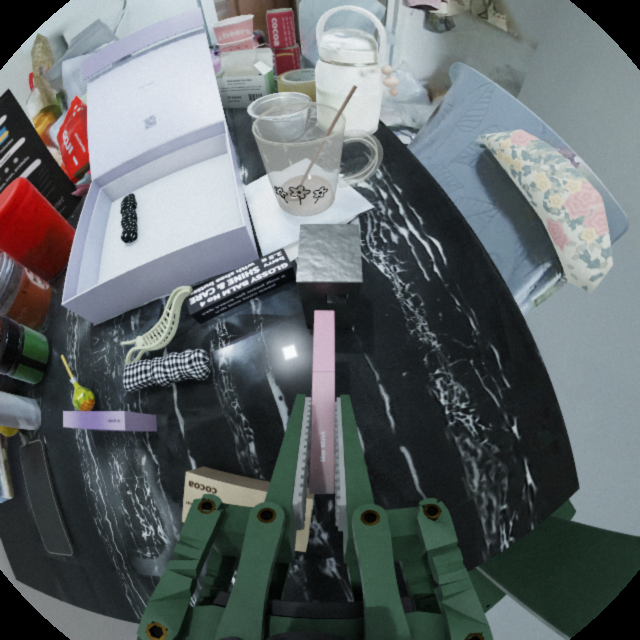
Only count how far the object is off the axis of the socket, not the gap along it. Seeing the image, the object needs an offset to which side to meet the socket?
The right
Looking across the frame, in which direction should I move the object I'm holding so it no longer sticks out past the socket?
To the right.
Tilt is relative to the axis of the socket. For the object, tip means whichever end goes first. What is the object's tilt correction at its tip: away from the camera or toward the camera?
The tip needs 10.5° toward the camera.
